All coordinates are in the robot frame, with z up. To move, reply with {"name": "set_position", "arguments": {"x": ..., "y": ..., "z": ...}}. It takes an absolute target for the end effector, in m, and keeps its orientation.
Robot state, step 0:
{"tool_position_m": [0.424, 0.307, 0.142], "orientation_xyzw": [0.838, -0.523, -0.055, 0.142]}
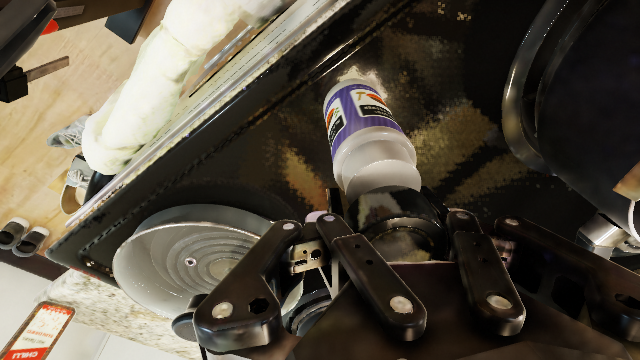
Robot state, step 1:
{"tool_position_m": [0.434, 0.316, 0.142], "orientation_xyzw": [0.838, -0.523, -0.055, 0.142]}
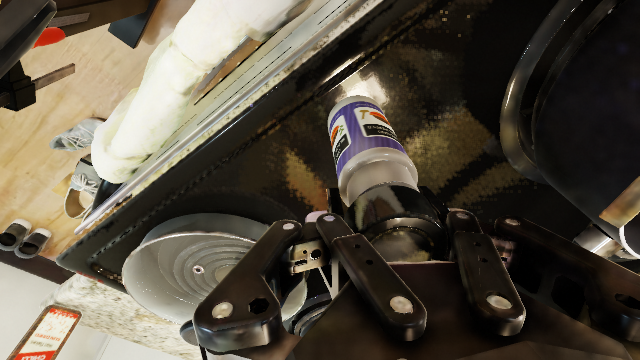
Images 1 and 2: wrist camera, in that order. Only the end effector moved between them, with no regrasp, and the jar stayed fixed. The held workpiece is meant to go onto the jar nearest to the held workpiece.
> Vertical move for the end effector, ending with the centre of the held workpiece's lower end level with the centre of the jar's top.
{"name": "set_position", "arguments": {"x": 0.434, "y": 0.316, "z": 0.132}}
